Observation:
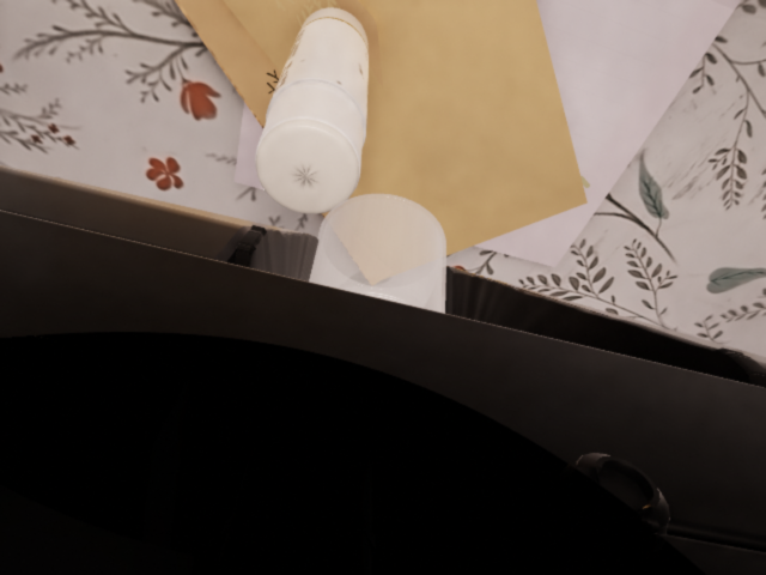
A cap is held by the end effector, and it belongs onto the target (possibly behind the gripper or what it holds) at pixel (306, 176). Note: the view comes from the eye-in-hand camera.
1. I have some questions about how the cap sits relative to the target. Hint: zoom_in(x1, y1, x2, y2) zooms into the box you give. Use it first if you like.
zoom_in(270, 10, 620, 360)
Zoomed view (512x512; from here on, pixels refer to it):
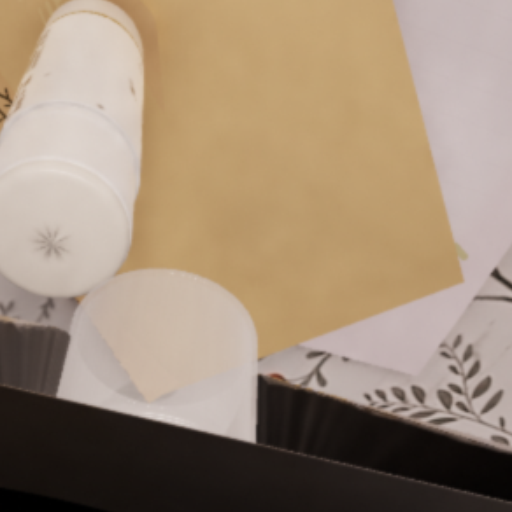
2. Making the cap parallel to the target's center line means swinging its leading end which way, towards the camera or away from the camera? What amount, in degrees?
5 degrees away
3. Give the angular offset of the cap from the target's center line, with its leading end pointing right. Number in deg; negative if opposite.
4
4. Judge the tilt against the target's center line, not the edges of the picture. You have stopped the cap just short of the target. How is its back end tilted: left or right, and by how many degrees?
Left, 4°
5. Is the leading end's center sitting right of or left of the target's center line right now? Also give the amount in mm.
17.1 mm right
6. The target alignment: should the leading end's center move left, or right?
Left
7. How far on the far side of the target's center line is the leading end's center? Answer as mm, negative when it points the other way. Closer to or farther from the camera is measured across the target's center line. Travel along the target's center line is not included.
4.9
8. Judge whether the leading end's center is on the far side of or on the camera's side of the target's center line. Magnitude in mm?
4.9 mm to the far side
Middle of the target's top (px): (52, 243)
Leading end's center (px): (163, 344)
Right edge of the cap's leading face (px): (255, 358)
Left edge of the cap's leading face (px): (70, 330)
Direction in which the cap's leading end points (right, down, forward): [0.08, -0.73, 0.68]
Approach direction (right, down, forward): [-0.01, -0.67, 0.74]
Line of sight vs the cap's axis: 42 degrees
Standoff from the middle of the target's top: 15.5 mm
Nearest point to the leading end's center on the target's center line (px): (40, 302)
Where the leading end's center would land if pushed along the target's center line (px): (162, 283)
